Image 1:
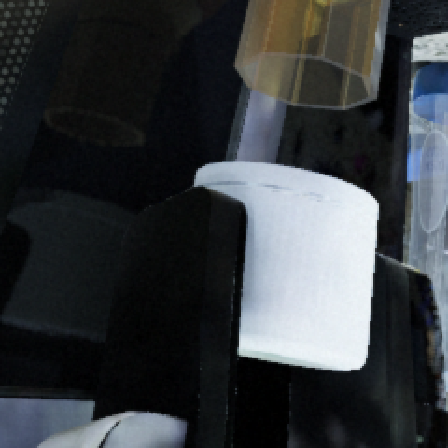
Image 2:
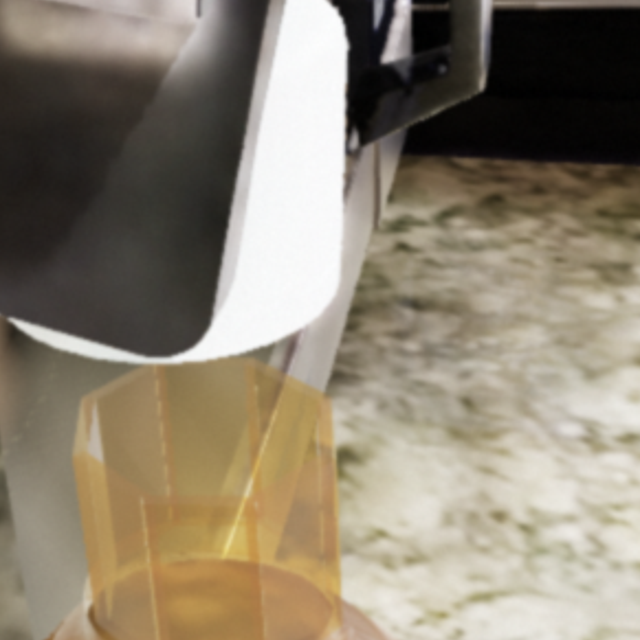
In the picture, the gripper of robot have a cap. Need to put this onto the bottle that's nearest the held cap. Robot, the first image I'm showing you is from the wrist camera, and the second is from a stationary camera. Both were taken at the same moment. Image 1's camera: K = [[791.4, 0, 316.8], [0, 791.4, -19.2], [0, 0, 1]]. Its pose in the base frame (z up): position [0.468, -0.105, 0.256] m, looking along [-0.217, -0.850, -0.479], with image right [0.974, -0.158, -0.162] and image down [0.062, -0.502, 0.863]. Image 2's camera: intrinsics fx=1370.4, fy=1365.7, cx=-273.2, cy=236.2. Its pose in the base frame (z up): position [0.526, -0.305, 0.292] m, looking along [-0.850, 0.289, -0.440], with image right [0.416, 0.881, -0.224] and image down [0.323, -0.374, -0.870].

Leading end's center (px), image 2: [159, 274]
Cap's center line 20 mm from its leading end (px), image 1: [263, 317]
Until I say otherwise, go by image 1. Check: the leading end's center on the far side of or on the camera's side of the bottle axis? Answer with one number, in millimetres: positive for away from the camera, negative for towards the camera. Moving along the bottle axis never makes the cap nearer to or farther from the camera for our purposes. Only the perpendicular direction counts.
+2.7
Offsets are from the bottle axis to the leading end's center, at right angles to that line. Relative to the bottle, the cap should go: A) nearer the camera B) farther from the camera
A
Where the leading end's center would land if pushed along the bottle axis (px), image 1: [305, 88]
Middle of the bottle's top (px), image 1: [305, 82]
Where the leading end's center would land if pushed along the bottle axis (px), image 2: [175, 434]
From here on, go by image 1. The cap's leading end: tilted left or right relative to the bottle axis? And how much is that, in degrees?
0°
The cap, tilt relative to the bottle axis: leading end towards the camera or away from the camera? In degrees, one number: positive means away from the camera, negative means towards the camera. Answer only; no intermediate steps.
+1
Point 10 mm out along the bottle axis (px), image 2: [192, 342]
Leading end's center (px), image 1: [286, 190]
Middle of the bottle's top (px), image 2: [200, 426]
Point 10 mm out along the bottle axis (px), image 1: [296, 137]
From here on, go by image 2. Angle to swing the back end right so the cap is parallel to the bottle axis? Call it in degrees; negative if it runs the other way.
-1
